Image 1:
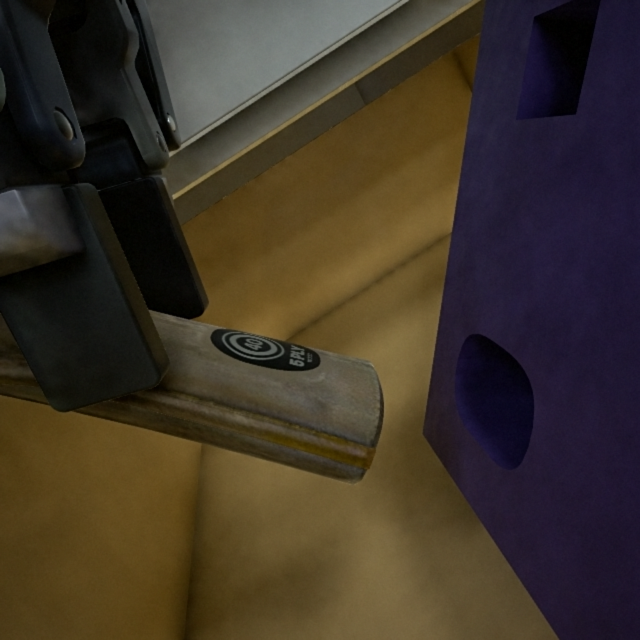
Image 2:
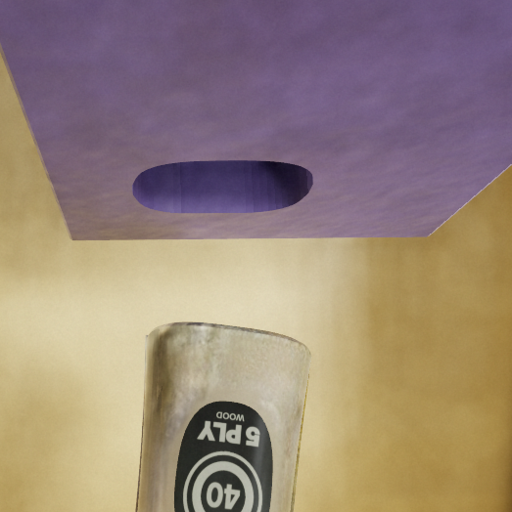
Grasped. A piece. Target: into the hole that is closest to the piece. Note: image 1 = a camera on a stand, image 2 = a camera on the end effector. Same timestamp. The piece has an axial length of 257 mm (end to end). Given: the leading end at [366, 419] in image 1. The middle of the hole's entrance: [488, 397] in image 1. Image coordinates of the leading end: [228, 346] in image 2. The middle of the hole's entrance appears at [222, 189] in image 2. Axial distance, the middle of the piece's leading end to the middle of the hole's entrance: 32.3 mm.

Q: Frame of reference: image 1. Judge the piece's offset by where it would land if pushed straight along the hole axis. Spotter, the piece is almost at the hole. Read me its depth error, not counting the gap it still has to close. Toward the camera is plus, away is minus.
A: -2.3 mm
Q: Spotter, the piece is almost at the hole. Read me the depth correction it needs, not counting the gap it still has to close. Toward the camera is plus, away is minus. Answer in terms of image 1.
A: +2.3 mm
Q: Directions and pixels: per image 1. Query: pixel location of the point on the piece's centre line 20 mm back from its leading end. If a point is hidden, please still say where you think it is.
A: [289, 399]
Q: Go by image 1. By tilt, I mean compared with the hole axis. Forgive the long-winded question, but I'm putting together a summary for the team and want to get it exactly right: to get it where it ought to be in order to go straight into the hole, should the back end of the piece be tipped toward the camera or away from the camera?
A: Toward
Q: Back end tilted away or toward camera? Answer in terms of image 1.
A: away
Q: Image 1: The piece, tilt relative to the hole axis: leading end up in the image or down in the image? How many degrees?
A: 17° down
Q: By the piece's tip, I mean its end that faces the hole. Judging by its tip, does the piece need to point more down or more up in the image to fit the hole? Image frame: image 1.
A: up
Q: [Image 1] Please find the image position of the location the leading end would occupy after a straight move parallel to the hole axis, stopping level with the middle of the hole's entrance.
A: [485, 414]
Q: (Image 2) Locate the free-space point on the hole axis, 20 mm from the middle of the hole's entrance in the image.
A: [226, 282]
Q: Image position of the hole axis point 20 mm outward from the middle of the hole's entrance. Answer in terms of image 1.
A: [415, 400]
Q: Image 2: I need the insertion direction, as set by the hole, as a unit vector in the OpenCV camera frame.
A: [-0.03, -0.96, 0.28]
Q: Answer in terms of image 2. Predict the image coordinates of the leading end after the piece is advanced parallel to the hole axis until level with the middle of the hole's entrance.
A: [221, 198]
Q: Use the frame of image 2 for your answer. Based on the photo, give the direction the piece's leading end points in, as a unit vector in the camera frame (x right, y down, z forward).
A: [0.12, -0.85, 0.50]
